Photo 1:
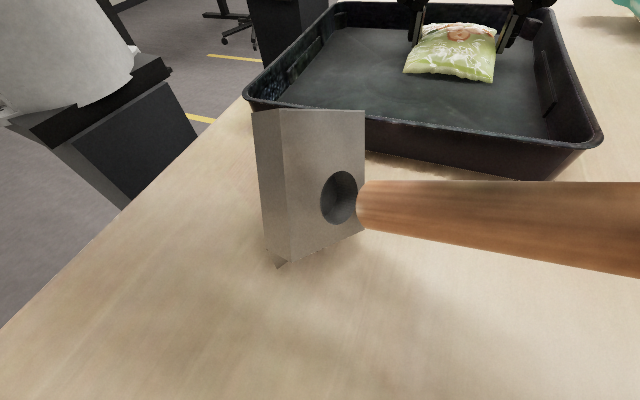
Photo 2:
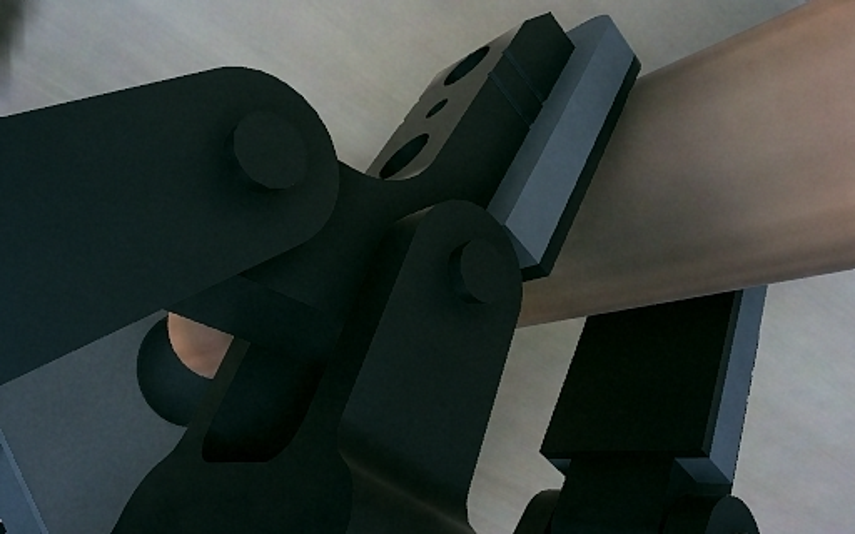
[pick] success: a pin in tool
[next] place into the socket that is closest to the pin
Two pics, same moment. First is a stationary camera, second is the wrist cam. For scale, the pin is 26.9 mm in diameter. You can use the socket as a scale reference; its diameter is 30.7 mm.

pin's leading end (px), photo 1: (369, 204)
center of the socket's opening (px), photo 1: (340, 198)
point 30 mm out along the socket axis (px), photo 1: (386, 208)
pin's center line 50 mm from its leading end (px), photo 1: (471, 214)
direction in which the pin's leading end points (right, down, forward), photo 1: [-0.67, -0.07, 0.74]
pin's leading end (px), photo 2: (218, 326)
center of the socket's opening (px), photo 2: (194, 367)
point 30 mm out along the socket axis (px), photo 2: (256, 352)
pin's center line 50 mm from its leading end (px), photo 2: (325, 293)
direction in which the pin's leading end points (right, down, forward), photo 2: [-0.64, 0.19, 0.74]
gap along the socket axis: 14 mm
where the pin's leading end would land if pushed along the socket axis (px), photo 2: (190, 334)
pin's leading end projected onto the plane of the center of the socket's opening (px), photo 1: (350, 200)

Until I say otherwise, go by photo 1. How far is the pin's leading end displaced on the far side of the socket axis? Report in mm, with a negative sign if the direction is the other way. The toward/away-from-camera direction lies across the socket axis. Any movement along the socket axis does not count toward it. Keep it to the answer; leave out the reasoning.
+9

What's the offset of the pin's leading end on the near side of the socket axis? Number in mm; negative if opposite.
-9

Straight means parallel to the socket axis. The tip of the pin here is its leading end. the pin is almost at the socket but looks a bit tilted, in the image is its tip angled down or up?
its tip is angled down.

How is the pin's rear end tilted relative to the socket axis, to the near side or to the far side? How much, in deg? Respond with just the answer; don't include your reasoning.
near side, 1 deg

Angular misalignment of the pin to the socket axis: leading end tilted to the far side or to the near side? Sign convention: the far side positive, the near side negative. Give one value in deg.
+1
